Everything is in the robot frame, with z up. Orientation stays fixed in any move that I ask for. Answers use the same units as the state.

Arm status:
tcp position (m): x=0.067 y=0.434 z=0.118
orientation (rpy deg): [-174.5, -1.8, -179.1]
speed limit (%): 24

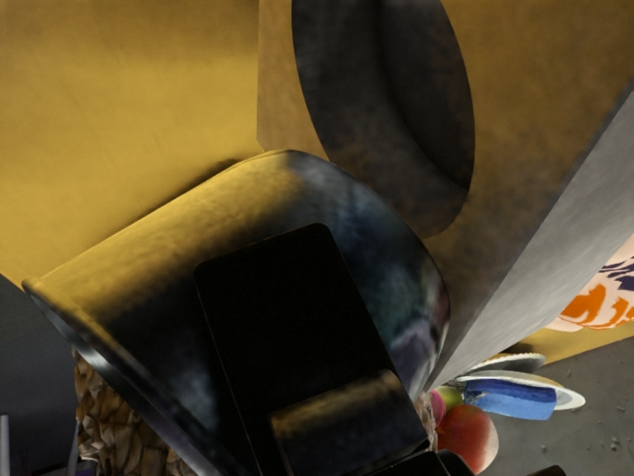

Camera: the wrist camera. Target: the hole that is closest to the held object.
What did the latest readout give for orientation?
[-174.5, -1.8, -179.1]
